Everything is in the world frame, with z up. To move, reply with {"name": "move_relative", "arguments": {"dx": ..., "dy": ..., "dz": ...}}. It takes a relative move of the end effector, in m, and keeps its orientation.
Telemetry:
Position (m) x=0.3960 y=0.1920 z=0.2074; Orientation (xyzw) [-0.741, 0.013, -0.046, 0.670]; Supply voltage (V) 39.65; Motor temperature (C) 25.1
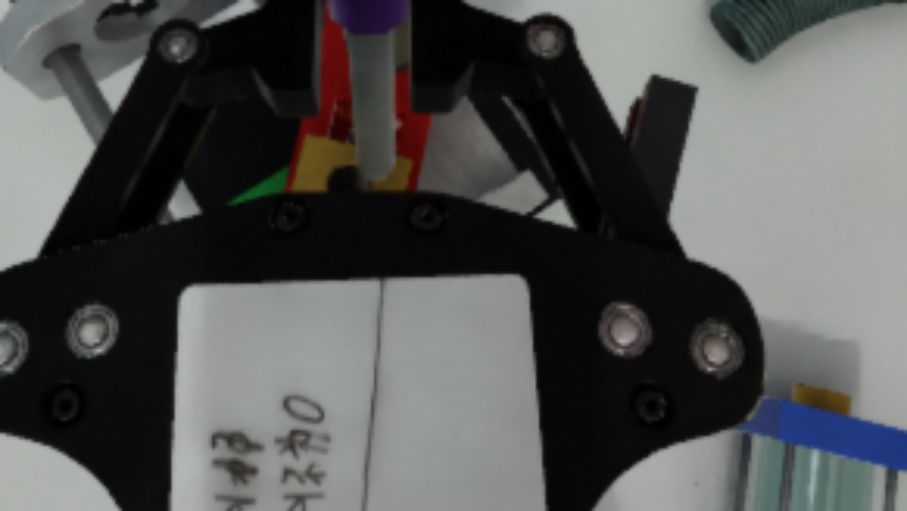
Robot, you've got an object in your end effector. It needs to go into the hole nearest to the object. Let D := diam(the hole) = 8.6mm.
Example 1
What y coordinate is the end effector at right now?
0.1920
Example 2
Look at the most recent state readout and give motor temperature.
25.1 C
